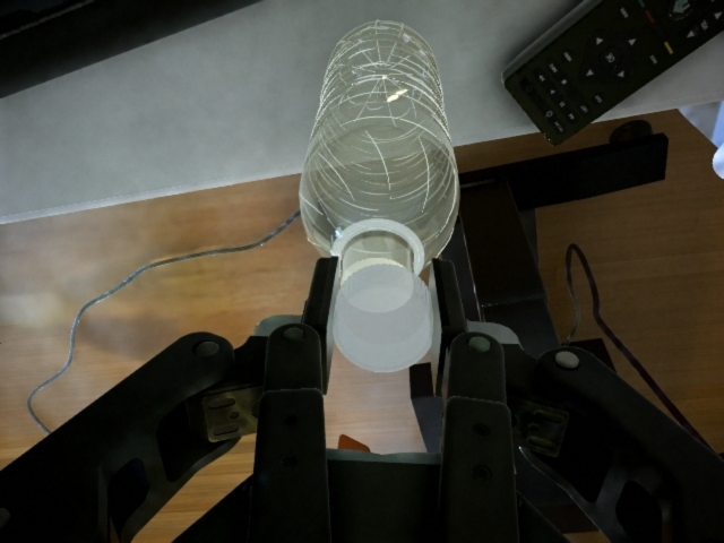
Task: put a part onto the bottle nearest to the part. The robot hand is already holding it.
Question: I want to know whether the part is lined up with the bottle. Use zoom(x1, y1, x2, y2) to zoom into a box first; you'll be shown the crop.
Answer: zoom(290, 200, 490, 400)
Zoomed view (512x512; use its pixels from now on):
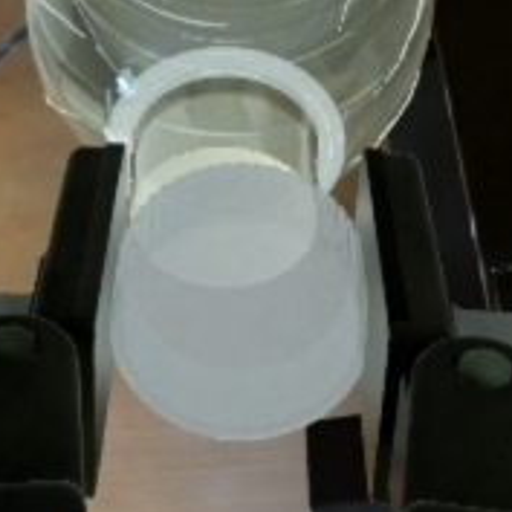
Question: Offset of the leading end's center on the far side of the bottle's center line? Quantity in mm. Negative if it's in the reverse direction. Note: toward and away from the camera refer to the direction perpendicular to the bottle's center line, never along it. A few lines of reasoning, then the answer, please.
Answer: Leading end at (240, 275), bottle at (223, 220)
Gap along the axis ≈ 14.4 mm
Pushed straight on, it lands at (241, 195)
Its miss has a component of 25.9 px to the near side
Scale that way ≈ 6.03 px/mm
Offset = 25.9 / 6.03 = 4.3 mm
Answer: -4.3
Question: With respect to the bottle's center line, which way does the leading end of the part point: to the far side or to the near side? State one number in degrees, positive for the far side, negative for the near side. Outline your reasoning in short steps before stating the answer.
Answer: Leading end at (240, 275)
10 mm back along its center line: (240, 318)
If it were straight, that would be at (240, 337)
The difference has a component of 16.8 px to the near side
At about 6.33 px/mm, that's 16.8 / 6.33 = 2.7 mm
Its tail end leans asin(2.7 / 10) = 16° that way, so its leading end points to the far side
Answer: 16
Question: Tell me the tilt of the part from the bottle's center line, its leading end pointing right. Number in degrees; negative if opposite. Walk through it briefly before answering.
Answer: Leading end at (240, 275)
10 mm back along its center line: (240, 318)
If it were straight, that would be at (240, 337)
The difference has a component of 0.2 px right
At about 9.07 px/mm, that's 0.2 / 9.07 = 0.0 mm
Its tail end leans asin(0.0 / 10) = 0° that way
Answer: 0
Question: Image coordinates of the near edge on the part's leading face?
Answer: (243, 160)
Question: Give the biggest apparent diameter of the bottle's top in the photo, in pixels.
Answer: 189 px
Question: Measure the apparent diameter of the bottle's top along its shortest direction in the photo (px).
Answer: 142 px
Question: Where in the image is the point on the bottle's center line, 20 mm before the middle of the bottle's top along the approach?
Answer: (220, 335)
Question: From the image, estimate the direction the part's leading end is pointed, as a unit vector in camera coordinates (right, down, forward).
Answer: [0.04, -0.42, 0.91]
